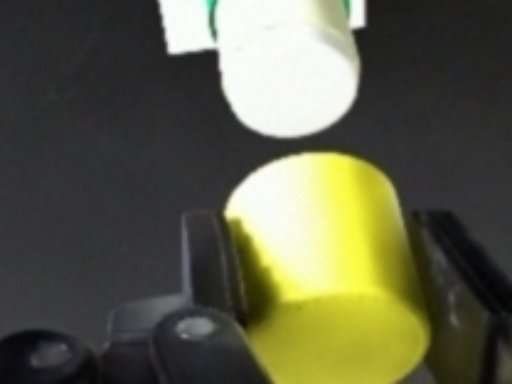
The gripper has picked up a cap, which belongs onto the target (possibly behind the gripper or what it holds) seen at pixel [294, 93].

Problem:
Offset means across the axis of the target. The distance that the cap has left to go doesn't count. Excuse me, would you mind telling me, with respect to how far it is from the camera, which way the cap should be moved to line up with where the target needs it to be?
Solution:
Nearer the camera
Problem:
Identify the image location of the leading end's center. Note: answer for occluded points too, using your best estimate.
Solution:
(310, 214)
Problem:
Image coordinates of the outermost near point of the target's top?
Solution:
(285, 43)
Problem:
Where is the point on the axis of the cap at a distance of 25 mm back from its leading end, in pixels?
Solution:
(331, 329)
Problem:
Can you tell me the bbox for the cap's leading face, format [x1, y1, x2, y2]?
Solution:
[224, 152, 396, 269]
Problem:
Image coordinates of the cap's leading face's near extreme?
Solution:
(298, 154)
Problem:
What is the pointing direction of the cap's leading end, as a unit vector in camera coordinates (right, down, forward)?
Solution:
[0.00, -0.69, 0.73]
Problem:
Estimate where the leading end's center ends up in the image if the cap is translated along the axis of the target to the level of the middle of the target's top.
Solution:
(291, 111)
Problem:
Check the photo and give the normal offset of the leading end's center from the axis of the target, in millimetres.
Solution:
5 mm
